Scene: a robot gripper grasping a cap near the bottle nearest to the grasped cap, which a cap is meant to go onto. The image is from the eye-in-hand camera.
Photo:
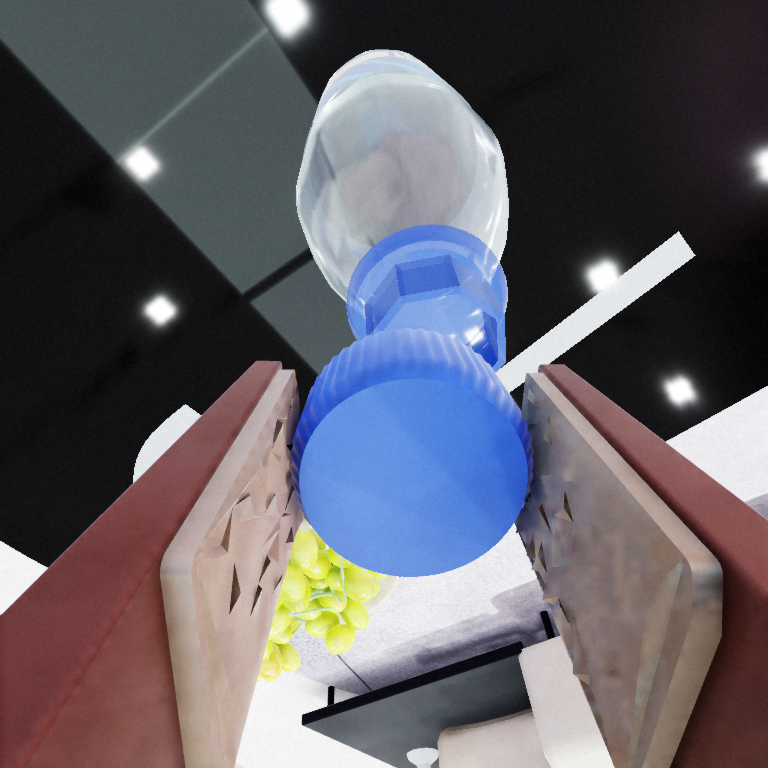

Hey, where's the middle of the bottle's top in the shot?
[438, 351]
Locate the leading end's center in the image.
[406, 427]
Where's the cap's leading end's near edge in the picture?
[386, 329]
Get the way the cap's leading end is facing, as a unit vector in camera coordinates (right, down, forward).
[-0.01, -0.35, 0.94]
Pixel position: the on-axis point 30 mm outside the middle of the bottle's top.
[470, 483]
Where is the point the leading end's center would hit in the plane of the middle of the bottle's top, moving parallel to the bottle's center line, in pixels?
[398, 363]
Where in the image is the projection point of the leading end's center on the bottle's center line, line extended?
[453, 414]
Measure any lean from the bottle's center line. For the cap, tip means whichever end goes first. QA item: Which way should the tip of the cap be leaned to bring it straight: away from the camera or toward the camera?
The tip should be leaned 17° toward the camera.
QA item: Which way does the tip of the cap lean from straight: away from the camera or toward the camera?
The tip leans 17° away from the camera.
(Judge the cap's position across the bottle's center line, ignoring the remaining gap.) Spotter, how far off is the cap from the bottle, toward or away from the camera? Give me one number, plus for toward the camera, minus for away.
-1.0 mm
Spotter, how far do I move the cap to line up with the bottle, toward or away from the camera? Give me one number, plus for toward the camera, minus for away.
+1.0 mm
